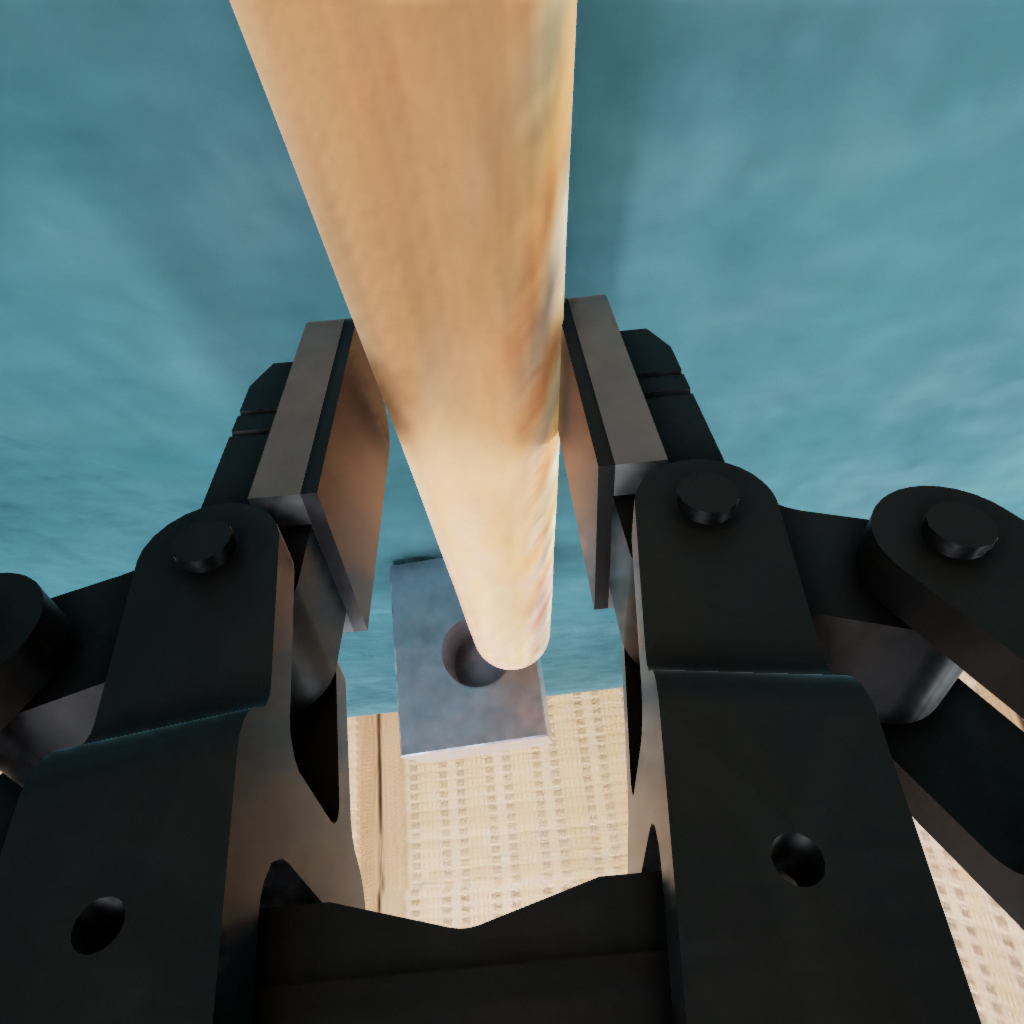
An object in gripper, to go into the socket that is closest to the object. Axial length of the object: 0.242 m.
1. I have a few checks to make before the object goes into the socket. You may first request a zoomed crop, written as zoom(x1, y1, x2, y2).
zoom(410, 510, 660, 760)
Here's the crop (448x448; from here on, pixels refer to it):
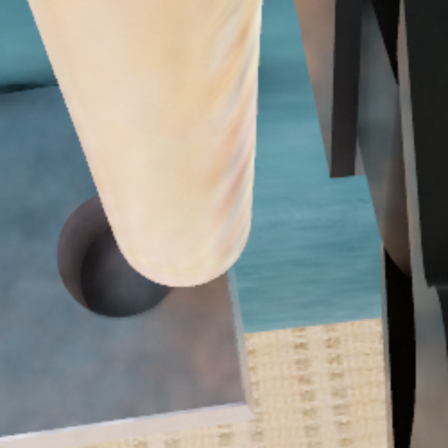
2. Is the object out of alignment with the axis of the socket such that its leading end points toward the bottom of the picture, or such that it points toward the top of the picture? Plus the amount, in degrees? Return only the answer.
2° down
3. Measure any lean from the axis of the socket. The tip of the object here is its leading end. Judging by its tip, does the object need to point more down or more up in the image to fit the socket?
up
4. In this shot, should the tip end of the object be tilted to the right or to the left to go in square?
It should be tilted to the right.
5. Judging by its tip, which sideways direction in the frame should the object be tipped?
Right
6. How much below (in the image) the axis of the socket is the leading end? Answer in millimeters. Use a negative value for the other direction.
0
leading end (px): (182, 219)
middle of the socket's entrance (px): (120, 250)
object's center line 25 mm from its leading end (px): (176, 182)
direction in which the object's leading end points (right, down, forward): [0.04, 0.41, 0.91]
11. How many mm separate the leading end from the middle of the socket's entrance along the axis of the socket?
Can't tell exactly when looking along the axis: about 8 to 36 mm. A side view would settle it.
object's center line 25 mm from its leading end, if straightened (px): (166, 186)
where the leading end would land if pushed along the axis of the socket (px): (197, 251)
